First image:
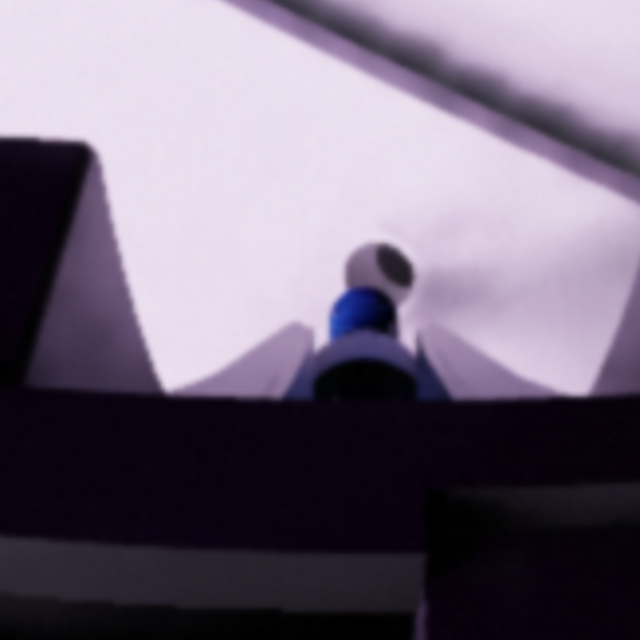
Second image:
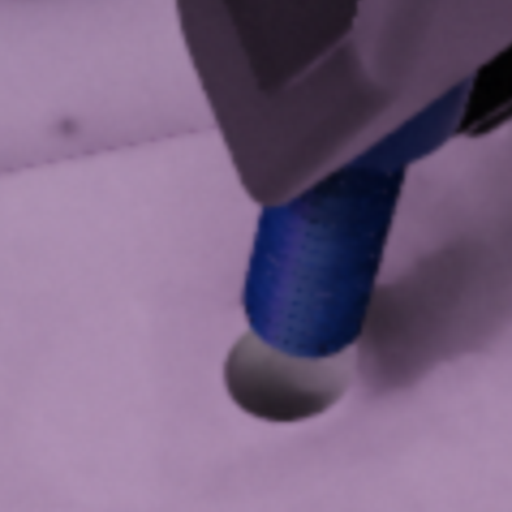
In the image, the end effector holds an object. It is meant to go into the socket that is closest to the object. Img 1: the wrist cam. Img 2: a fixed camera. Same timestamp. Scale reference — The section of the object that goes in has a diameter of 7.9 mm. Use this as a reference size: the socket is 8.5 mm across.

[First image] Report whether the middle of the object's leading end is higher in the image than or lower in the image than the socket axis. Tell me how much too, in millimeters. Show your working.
Leading end at (364, 316), socket at (379, 276)
Gap along the axis ≈ 8.8 mm
Pushed straight in, it lands at (384, 300)
Its miss has a component of 23.1 px toward the bottom of the picture
Scale that way ≈ 7.81 px/mm
Offset = 23.1 / 7.81 = 3.0 mm
Answer: 3.0 mm lower

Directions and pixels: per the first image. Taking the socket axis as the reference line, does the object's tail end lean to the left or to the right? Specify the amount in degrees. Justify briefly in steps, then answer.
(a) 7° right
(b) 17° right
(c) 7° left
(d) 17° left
Leading end at (364, 316)
20 mm back along its center line: (364, 382)
If it were straight, that would be at (308, 358)
The difference has a component of 52.8 px to the right
At about 9.2 px/mm, that's 52.8 / 9.2 = 5.7 mm
Its tail end leans asin(5.7 / 20) = 17° that way, so its leading end points to the left
Answer: b

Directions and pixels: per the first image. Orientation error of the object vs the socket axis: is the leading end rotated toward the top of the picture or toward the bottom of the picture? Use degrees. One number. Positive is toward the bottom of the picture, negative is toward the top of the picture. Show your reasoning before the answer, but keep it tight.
Leading end at (364, 316)
20 mm back along its center line: (364, 382)
If it were straight, that would be at (308, 358)
The difference has a component of 22.3 px toward the bottom of the picture
At about 8.93 px/mm, that's 22.3 / 8.93 = 2.5 mm
Its tail end leans asin(2.5 / 20) = 7° that way, so its leading end points toward the top of the picture
Answer: -7
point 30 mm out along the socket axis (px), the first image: (298, 334)
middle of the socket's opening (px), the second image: (290, 364)
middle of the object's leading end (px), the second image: (302, 309)
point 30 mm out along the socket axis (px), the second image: (208, 67)
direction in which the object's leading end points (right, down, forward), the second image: [-0.10, 0.63, 0.77]
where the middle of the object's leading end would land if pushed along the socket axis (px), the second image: (322, 387)

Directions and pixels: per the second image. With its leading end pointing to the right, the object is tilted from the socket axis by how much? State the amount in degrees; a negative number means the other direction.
-18

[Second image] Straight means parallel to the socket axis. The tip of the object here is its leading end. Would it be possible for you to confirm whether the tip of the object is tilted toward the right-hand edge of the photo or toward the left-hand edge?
It is tilted toward the left-hand edge.
